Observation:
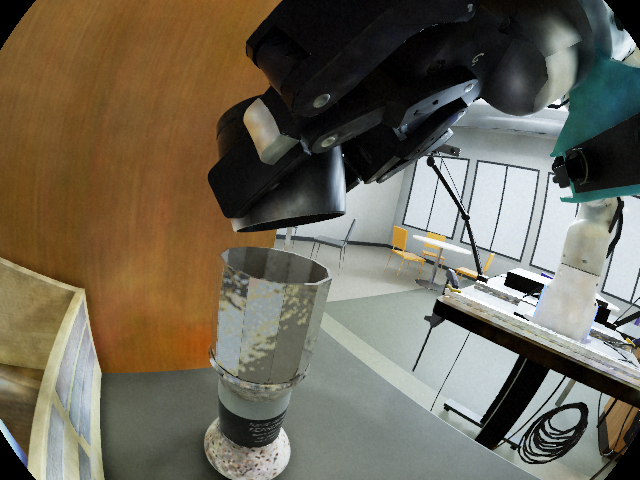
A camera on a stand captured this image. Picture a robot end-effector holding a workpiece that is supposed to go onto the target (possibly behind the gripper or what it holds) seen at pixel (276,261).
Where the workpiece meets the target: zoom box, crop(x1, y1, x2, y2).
crop(160, 120, 390, 350)
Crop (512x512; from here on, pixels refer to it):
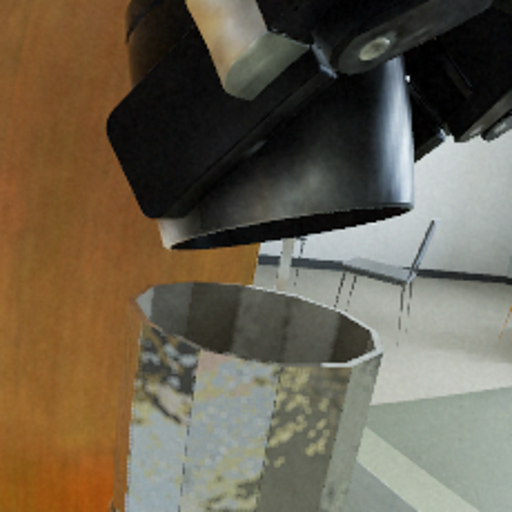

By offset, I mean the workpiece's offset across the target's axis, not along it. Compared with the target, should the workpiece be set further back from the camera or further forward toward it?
Further forward

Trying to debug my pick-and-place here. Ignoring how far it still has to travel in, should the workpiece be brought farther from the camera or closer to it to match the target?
Closer

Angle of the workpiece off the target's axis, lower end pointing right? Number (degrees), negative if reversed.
21

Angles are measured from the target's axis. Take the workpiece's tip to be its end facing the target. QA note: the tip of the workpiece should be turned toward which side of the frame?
Left

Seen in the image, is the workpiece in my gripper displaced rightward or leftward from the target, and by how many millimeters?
Rightward, 3.1 mm

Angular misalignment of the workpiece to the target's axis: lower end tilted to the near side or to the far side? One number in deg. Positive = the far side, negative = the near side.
-13

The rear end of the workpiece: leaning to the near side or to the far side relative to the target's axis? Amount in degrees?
Far side, 13°

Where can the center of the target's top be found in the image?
(258, 316)

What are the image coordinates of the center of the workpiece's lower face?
(290, 231)

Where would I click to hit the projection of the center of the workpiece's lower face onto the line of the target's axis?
(274, 233)

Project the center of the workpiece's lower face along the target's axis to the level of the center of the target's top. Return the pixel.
(275, 308)
